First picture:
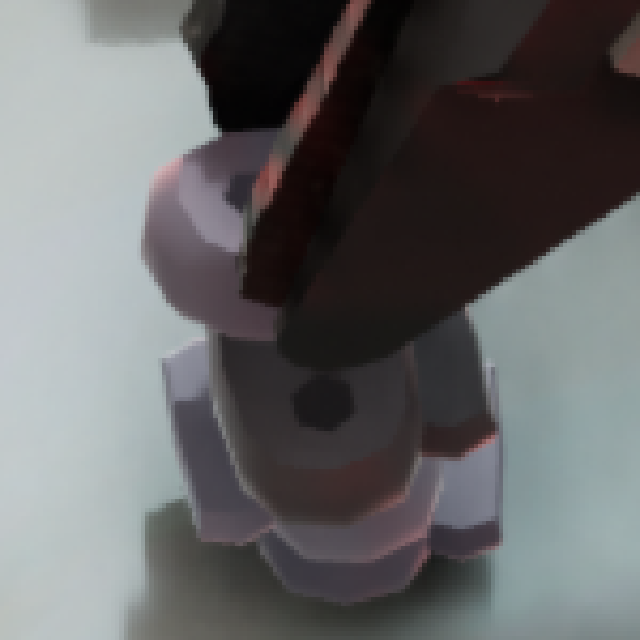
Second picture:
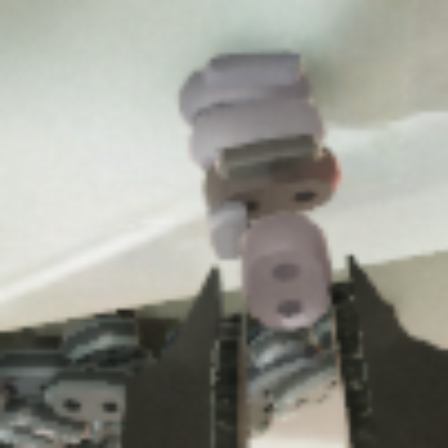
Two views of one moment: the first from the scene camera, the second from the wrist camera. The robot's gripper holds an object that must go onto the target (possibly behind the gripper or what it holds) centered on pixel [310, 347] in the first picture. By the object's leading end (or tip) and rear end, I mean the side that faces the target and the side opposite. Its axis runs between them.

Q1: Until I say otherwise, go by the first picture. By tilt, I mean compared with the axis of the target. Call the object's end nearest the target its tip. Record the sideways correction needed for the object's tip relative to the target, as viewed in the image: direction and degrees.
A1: Right, 15°

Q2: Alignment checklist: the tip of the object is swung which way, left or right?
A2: left

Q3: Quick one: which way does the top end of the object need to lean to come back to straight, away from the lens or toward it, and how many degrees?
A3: Toward the lens, 8°

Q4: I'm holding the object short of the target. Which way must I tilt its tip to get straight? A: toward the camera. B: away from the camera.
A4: B

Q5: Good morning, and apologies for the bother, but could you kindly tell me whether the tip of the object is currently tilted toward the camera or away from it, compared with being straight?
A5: Toward
